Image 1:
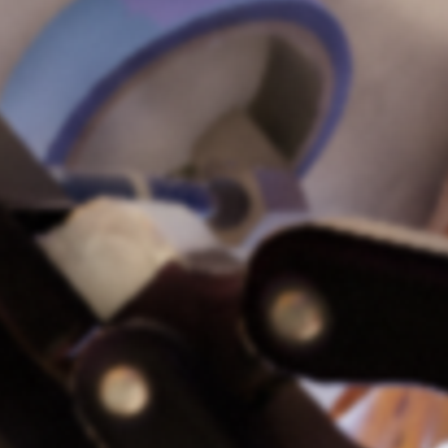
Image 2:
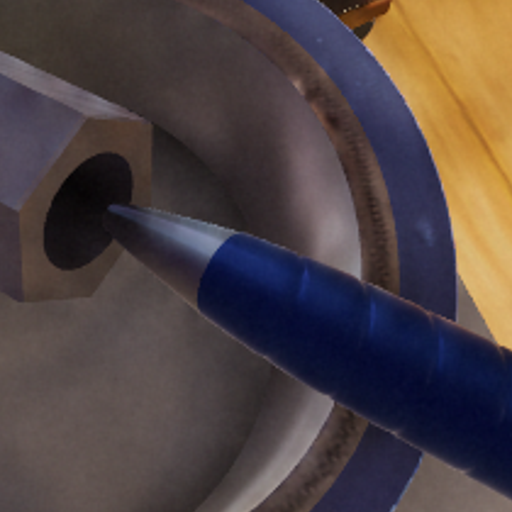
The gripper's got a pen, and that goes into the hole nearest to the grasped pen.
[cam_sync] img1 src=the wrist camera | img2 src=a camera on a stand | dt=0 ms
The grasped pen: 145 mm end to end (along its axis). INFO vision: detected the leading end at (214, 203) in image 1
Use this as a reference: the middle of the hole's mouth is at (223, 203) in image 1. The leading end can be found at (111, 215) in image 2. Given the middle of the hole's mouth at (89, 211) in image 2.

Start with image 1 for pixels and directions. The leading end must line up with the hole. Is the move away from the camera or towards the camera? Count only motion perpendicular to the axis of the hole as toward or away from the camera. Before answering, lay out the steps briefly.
Image 1: leading end at (214, 203), hole at (223, 203)
Image 2: leading end at (111, 215), hole at (89, 211)
Let g be the gap along the axis, d the offset away from image 1's camera, and s the offset downward in image 1
s ≈ 0.0 mm
In image 1 it looks 2.1 mm out along the axis: 0.32 g + 0.95 d = 2.1
In image 2 it looks 2.1 mm out along the axis: 0.84 g + 0.49 d - 0.23 s = 2.1
Solving: g = 1.5 mm, d = 1.7 mm
So: towards
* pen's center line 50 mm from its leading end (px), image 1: (123, 201)
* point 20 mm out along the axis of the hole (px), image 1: (193, 203)
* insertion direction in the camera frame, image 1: [0.39, 0.11, 0.92]
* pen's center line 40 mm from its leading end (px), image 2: (478, 407)
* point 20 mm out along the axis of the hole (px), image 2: (254, 299)
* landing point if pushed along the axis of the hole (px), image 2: (100, 209)
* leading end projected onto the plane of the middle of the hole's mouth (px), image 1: (216, 203)
